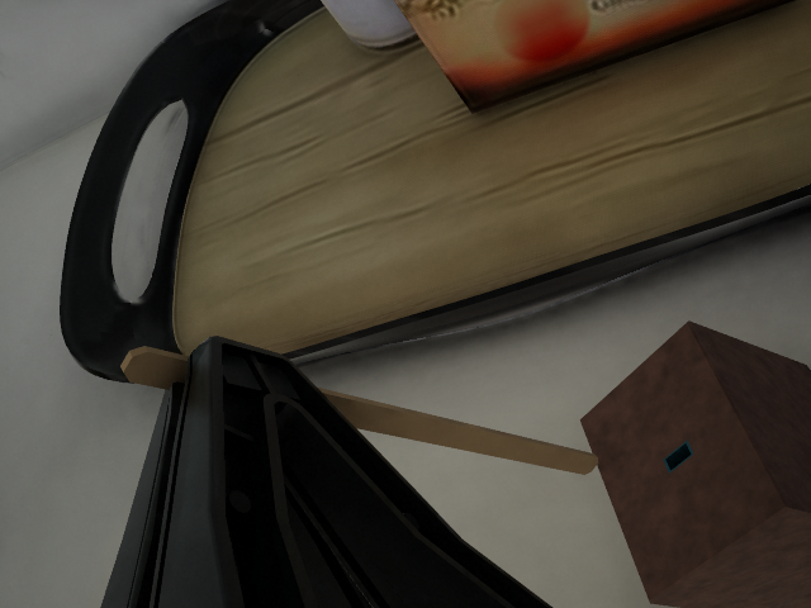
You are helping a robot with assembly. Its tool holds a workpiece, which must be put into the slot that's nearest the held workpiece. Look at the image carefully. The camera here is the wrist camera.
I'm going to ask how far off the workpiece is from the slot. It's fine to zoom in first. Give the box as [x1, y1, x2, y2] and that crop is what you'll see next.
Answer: [420, 298, 730, 608]
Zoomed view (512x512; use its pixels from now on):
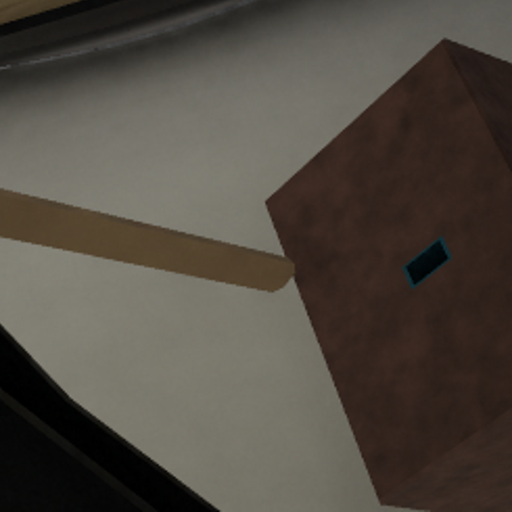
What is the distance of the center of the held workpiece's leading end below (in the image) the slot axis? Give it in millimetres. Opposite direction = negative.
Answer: 6
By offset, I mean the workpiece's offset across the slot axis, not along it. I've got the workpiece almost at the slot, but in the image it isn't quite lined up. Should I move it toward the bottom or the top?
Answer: top
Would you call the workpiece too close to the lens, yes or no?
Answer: No
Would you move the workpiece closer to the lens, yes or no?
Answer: Yes
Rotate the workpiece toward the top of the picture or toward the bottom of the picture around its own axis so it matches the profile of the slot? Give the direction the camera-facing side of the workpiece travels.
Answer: down
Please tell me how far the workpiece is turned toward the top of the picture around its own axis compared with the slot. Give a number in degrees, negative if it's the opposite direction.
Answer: 18
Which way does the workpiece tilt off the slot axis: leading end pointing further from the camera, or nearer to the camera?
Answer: further
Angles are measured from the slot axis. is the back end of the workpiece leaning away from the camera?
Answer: no
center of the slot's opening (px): (426, 262)
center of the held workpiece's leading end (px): (286, 276)
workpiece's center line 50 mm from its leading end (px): (32, 219)
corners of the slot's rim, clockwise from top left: (405, 266), (439, 239), (448, 258), (414, 285)
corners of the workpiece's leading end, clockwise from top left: (293, 258), (300, 265), (278, 293), (272, 287)
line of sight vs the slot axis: 42 degrees
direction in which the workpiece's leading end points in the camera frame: [0.67, 0.24, 0.70]
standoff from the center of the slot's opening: 20 mm
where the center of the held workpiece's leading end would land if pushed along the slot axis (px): (397, 302)
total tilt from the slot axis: 16 degrees
